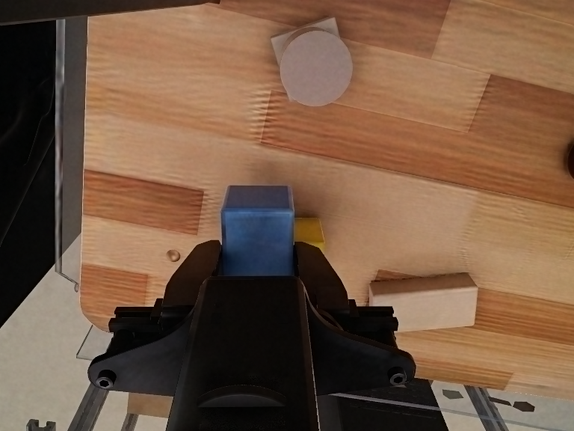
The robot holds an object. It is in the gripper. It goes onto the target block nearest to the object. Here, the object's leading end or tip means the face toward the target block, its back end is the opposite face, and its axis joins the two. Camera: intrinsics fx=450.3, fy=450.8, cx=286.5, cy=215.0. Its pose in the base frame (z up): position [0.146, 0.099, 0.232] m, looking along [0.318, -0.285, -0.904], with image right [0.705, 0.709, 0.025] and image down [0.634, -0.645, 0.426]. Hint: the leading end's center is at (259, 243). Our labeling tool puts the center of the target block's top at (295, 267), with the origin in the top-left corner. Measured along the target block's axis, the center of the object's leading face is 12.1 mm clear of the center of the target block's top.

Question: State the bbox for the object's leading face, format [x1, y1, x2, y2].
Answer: [226, 184, 291, 296]
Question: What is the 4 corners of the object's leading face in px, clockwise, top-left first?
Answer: (226, 184), (291, 184), (288, 296), (230, 296)
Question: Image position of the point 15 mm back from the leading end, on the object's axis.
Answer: (258, 259)
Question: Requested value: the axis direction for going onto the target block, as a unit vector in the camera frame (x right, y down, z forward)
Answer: [-0.02, -0.43, 0.90]
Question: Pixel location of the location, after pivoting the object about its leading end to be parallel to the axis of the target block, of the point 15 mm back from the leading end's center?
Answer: (258, 259)
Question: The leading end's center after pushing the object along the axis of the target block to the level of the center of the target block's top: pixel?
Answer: (260, 232)
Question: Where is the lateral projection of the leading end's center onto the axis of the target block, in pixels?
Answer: (296, 280)
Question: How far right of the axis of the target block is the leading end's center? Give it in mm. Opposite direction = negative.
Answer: -17.9
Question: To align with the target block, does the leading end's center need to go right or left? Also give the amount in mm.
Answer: 17.9 mm right
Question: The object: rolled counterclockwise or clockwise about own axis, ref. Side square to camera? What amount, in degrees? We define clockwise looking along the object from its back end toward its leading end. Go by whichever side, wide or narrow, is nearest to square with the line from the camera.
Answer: 3 deg counterclockwise
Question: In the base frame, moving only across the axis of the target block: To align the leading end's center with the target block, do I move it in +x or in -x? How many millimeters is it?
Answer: 27.6 mm +x
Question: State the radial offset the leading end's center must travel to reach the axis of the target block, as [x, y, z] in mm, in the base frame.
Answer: [27.6, -2.1, 0.0]
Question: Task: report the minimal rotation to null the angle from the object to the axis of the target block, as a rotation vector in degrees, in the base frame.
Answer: [1, 0, 0]
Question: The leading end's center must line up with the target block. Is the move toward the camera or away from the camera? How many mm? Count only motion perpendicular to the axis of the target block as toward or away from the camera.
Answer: 21.1 mm away
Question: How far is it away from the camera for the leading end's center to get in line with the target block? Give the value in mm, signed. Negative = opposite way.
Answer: 21.1
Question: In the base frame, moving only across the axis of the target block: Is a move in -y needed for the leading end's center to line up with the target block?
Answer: yes
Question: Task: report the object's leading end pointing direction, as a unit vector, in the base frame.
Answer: [0.00, -0.01, -1.00]
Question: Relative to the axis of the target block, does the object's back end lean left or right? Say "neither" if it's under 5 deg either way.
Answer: neither
